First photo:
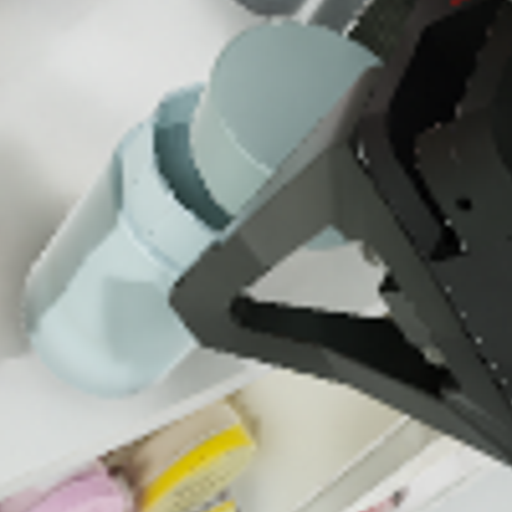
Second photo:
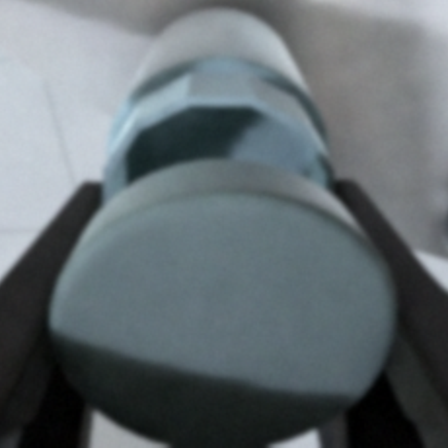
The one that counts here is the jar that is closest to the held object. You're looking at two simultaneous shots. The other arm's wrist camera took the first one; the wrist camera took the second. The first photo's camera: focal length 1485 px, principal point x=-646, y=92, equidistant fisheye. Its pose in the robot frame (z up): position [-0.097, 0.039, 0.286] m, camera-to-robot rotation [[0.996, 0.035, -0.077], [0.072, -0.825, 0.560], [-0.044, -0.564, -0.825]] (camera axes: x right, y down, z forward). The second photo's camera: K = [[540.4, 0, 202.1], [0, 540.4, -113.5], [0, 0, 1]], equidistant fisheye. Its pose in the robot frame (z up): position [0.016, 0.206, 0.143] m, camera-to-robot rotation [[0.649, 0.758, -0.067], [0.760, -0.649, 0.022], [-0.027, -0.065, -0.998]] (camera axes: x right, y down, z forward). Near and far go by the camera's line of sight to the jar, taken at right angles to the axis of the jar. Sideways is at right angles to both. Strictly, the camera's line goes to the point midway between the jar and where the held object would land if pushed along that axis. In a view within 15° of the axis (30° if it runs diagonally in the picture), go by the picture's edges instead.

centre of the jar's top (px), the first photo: x=228, y=160
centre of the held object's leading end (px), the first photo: x=291, y=160
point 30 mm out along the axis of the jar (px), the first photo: x=296, y=68
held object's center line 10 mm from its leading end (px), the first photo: x=308, y=125
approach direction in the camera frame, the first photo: [0.04, 0.56, 0.82]
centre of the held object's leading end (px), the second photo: x=221, y=287
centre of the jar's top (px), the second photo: x=217, y=201
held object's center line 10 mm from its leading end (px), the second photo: x=224, y=322
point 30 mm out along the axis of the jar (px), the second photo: x=217, y=331
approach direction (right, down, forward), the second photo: [0.03, 0.06, 1.00]
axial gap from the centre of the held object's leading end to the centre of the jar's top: 9.7 mm
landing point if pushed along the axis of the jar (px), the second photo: x=221, y=251
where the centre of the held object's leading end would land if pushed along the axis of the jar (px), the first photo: x=269, y=188
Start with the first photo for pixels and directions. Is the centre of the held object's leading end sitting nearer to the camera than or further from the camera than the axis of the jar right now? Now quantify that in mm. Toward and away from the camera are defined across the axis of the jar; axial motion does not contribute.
1.9 mm further
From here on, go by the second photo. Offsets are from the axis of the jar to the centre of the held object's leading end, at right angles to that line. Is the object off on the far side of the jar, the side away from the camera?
Yes
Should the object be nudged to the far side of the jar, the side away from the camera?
No
